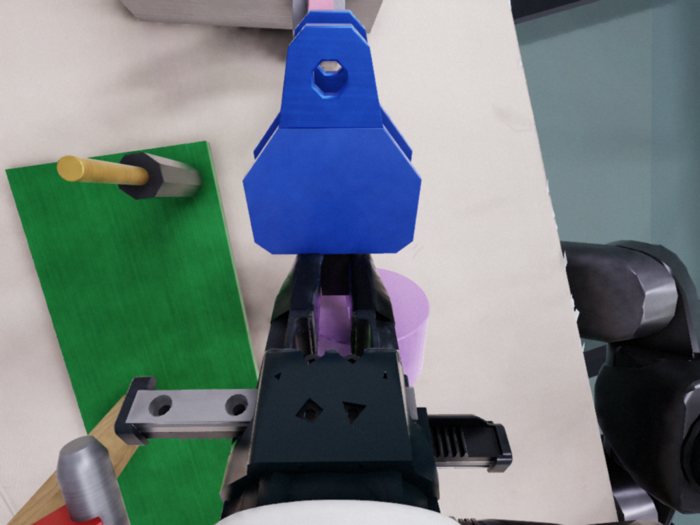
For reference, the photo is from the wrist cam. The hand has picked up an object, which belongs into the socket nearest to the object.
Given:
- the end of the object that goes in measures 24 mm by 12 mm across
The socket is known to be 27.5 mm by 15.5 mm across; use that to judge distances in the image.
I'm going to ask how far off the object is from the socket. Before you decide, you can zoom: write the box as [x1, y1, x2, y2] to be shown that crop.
[200, 50, 520, 370]
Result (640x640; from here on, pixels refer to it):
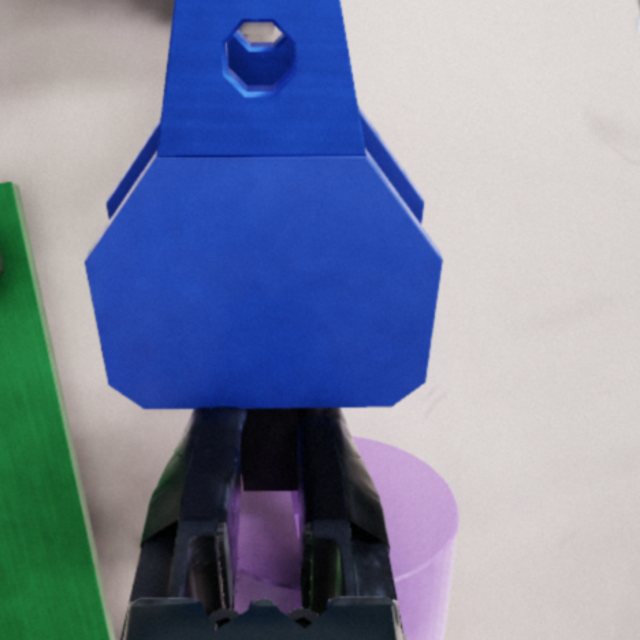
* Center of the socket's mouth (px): (325, 500)
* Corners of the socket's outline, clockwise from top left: (287, 469), (348, 466), (368, 534), (298, 538)
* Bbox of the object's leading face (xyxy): [242, 419, 298, 492]
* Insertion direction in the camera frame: [0.00, 0.87, 0.50]
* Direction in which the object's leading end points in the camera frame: [-0.01, 0.75, 0.66]
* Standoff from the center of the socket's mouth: 12.8 mm
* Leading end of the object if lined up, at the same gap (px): (326, 453)
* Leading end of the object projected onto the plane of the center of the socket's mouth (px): (271, 499)
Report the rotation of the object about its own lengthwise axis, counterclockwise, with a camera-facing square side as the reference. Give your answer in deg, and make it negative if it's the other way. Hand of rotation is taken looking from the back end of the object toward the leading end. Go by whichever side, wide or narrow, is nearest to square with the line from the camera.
-1.3
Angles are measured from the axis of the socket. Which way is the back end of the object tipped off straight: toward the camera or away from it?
The back end is tipped toward the camera.
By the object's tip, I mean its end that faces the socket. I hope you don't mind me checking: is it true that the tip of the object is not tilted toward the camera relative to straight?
Yes
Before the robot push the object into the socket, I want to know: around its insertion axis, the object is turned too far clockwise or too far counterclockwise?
Too far clockwise
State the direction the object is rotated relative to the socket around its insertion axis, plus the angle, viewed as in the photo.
clockwise, 4.6°
